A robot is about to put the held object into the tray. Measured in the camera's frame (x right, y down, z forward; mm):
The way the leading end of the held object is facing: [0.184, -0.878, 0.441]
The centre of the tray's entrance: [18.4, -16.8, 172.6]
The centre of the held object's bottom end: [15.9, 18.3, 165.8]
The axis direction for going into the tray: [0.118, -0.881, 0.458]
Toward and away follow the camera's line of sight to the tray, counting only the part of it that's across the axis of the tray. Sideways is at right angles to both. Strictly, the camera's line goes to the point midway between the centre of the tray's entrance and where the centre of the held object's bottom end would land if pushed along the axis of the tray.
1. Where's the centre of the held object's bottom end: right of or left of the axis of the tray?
right

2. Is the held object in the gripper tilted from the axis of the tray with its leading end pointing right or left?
right

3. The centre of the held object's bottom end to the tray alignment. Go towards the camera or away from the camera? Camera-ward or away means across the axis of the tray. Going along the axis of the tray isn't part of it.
towards

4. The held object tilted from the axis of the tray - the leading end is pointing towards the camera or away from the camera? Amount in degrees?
towards, 1 degree
